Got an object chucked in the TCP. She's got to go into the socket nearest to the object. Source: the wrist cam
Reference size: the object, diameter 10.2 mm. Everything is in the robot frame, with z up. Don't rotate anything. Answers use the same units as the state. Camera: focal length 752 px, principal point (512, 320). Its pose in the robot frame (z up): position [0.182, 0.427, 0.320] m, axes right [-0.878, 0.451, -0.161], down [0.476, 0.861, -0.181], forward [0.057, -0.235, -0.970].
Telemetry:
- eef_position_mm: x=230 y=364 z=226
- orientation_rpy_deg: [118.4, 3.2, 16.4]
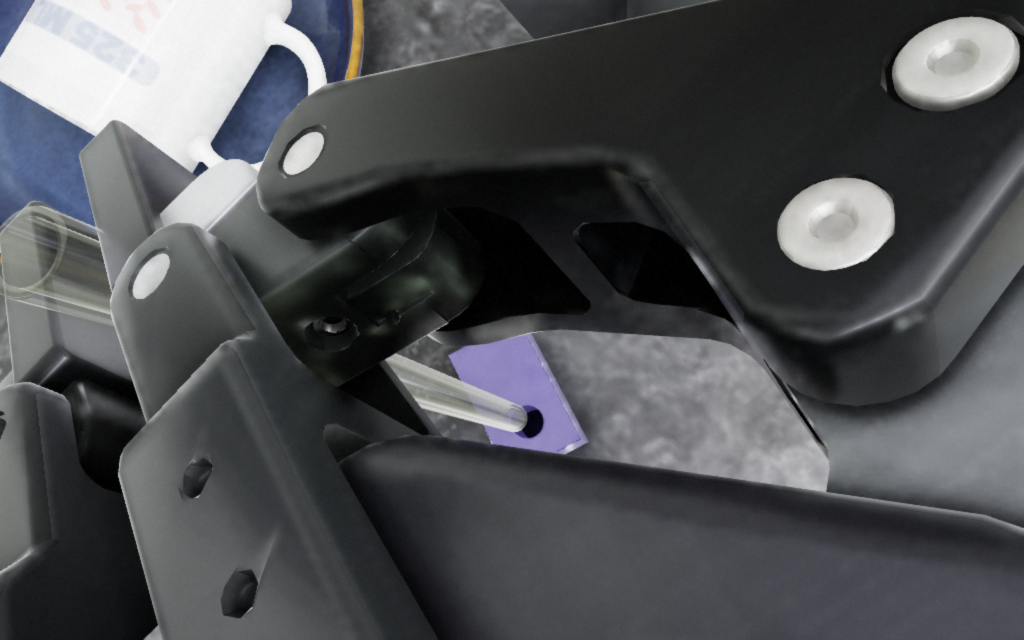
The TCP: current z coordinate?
226

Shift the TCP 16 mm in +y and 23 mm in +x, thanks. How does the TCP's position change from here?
x=23 y=16 z=0

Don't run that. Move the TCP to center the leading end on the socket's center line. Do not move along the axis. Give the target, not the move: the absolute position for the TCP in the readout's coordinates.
x=226 y=367 z=226
